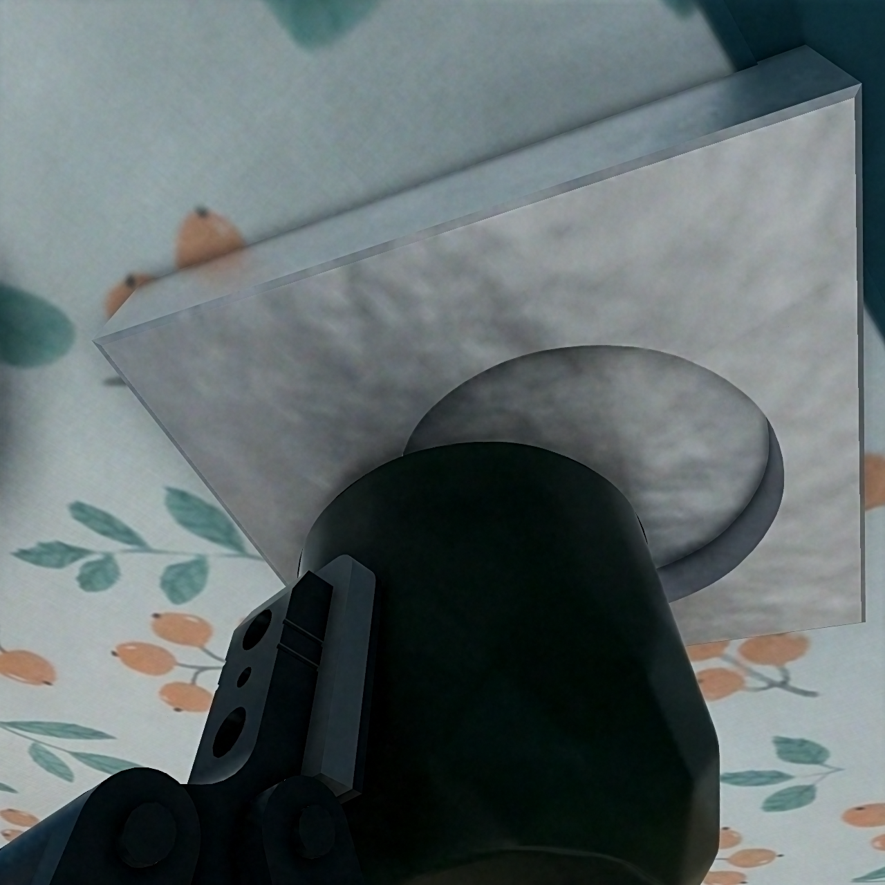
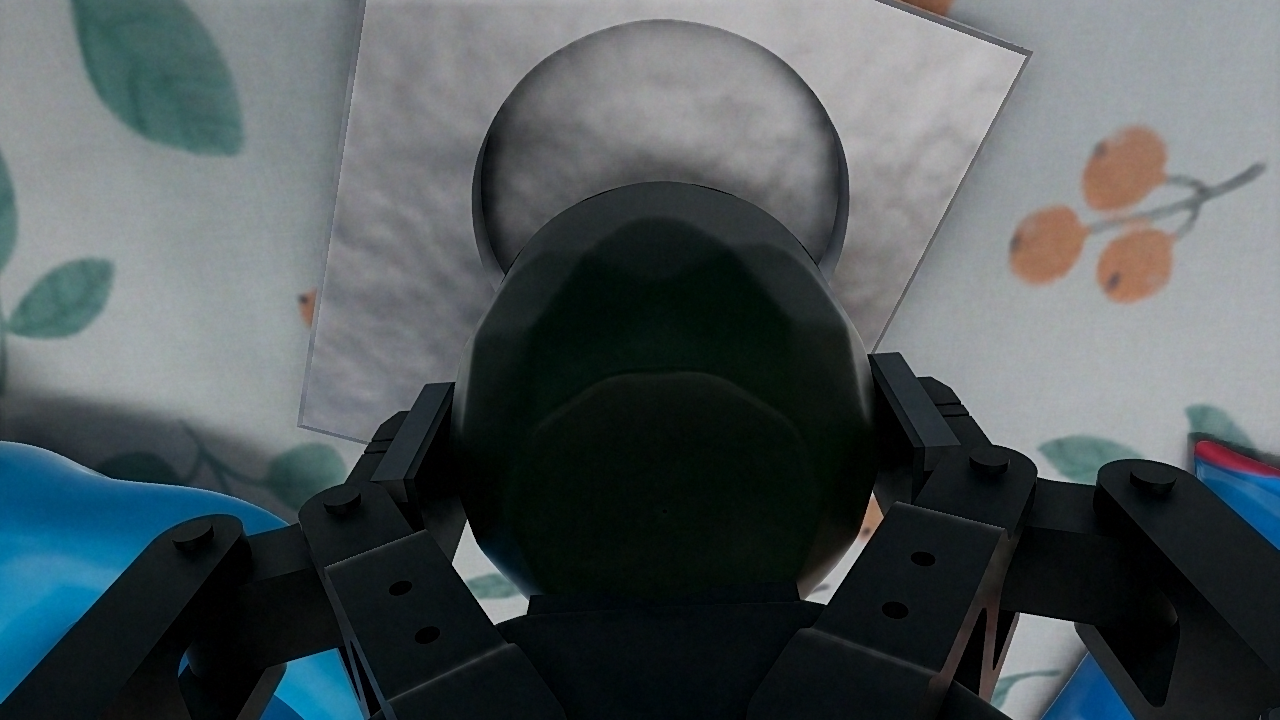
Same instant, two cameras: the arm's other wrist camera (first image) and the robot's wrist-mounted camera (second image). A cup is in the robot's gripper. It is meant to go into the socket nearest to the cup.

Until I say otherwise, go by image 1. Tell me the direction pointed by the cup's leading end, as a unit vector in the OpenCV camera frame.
[-0.05, -0.54, 0.84]

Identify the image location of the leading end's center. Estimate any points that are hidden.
(474, 588)

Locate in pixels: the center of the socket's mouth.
(582, 505)

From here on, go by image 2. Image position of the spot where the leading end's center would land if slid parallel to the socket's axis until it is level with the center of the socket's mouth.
(662, 341)

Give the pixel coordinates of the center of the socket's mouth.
(660, 221)

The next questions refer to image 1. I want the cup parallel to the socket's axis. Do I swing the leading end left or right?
Right

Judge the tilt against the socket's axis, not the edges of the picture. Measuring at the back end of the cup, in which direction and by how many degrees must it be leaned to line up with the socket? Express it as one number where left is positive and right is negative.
+8°

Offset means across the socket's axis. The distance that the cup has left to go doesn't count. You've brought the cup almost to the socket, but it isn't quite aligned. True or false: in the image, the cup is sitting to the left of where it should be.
True

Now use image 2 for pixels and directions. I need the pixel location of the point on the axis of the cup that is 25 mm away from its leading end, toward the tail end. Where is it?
(663, 403)

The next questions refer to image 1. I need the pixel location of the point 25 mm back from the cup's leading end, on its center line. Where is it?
(486, 681)

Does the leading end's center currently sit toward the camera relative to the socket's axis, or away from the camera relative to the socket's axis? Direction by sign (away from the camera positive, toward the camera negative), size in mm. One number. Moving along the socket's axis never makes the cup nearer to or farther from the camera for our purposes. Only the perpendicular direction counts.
16.8

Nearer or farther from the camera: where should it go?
nearer

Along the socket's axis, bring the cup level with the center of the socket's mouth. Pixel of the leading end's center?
(476, 556)

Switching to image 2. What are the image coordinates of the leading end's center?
(662, 361)

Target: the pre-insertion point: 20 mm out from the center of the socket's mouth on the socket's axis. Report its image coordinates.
(662, 257)

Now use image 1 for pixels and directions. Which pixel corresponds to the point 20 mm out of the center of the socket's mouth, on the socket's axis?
(589, 579)

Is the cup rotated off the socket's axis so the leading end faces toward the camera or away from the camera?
Away

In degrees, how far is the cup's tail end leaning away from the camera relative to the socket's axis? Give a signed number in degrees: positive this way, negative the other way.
-7

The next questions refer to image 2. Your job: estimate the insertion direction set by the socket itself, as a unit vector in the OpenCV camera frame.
[0.01, -0.49, 0.87]

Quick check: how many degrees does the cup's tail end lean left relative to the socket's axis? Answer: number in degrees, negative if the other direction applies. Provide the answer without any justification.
1
